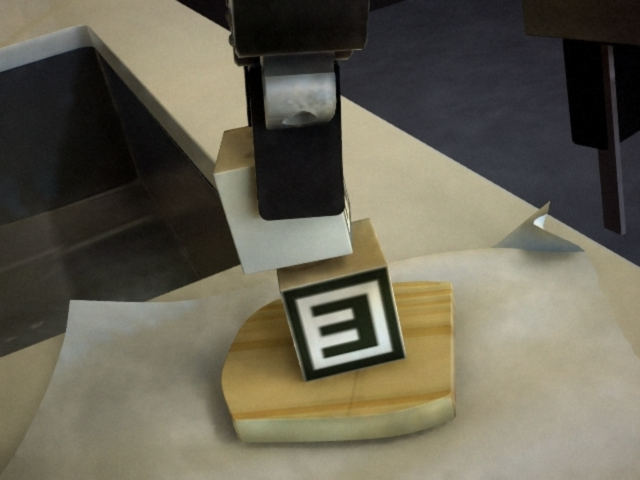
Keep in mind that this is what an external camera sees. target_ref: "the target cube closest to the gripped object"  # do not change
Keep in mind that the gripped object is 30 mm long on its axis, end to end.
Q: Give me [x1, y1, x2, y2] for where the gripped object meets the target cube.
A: [90, 70, 410, 390]
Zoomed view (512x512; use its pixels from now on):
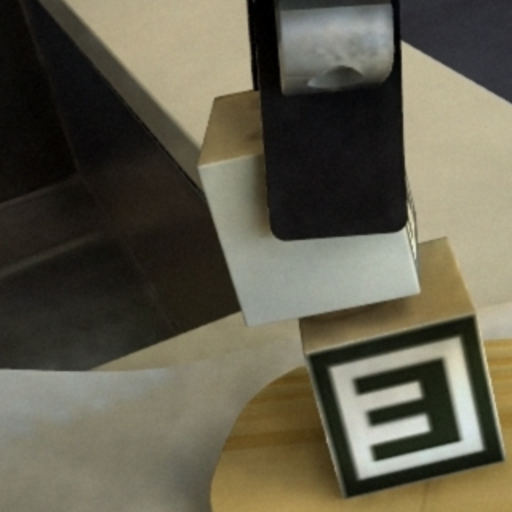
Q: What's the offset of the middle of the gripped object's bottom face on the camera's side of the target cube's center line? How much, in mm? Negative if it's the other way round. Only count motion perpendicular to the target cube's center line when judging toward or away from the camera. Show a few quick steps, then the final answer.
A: Bottom at (335, 270), target cube at (378, 290)
Gap along the axis ≈ 4.0 mm
Pushed straight on, it lands at (340, 289)
Its miss has a component of 10.3 px farther from the camera
Scale that way ≈ 2.72 px/mm
Offset = 10.3 / 2.72 = 3.8 mm
So: -3.8
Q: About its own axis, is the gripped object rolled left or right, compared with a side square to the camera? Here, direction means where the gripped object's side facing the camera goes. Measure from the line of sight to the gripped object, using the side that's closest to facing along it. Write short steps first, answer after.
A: Across its bottom, its midline runs from (252, 286) to (419, 253)
Square to the camera, that would run from (252, 292) to (418, 247)
So it's rolled about 8° left
So: Left
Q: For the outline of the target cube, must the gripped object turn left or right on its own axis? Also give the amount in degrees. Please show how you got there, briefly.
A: Across its bottom, its midline runs from (252, 286) to (419, 253)
Matched to the target cube, that would run from (252, 290) to (418, 249)
So it's rolled about 6° left
So: Right, 6°
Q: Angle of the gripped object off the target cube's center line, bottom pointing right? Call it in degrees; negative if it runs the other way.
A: 0
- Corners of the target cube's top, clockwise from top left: (290, 272), (448, 233), (477, 310), (301, 354)
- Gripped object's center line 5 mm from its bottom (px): (328, 244)
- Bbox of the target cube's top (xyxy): [290, 233, 477, 354]
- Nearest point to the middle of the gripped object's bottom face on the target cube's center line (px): (373, 270)
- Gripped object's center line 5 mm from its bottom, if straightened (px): (329, 244)
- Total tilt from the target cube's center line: 0°
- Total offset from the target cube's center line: 7.4 mm
